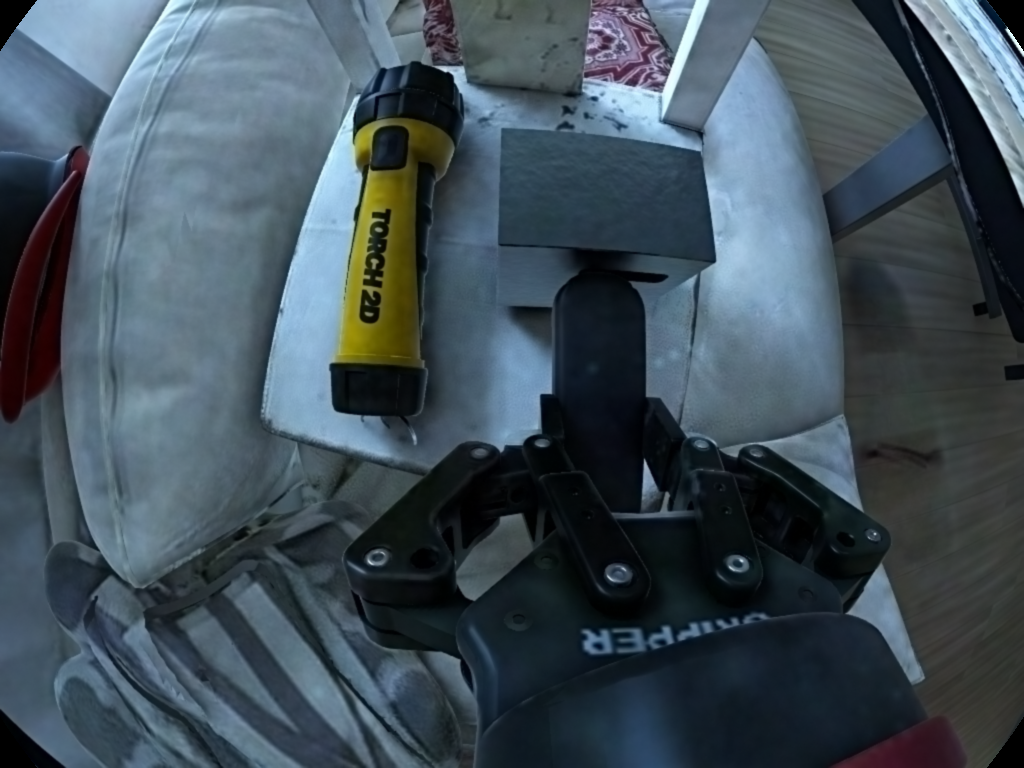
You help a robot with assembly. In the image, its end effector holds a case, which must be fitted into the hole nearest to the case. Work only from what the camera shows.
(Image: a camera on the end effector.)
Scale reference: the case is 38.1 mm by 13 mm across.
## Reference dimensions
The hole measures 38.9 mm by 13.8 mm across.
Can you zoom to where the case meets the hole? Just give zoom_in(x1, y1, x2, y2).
zoom_in(380, 180, 760, 560)
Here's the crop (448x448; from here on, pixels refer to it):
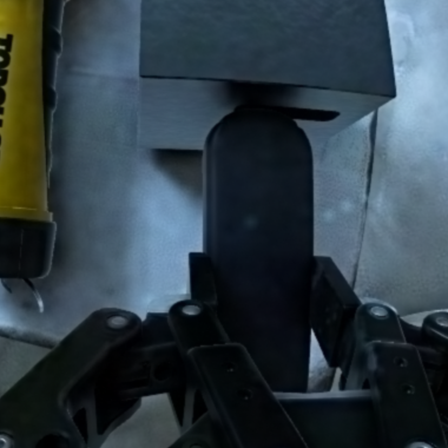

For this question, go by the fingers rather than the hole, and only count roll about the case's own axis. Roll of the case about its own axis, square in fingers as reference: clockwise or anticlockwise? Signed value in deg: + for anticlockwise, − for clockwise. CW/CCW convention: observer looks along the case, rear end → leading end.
-6

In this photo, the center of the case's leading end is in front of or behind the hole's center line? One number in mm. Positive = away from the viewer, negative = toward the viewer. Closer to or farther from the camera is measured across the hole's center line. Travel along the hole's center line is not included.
-5.6

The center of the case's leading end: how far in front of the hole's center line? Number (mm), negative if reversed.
+5.6

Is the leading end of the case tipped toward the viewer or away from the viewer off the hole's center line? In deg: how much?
3° toward

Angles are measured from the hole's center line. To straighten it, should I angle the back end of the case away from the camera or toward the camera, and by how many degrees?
Toward the camera, 3 degrees

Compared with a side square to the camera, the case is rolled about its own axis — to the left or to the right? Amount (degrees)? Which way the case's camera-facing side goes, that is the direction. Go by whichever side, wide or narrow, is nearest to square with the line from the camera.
17° right

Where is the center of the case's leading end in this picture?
(256, 110)

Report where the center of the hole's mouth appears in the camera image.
(286, 113)

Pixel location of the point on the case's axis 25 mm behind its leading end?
(258, 181)

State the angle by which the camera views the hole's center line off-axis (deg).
73

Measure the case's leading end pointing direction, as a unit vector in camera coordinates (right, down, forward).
[0.00, -1.00, -0.02]

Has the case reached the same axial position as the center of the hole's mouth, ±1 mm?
Yes

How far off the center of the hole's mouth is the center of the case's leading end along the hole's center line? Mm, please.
0.7 mm

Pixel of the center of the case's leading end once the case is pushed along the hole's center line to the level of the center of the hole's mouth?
(256, 108)
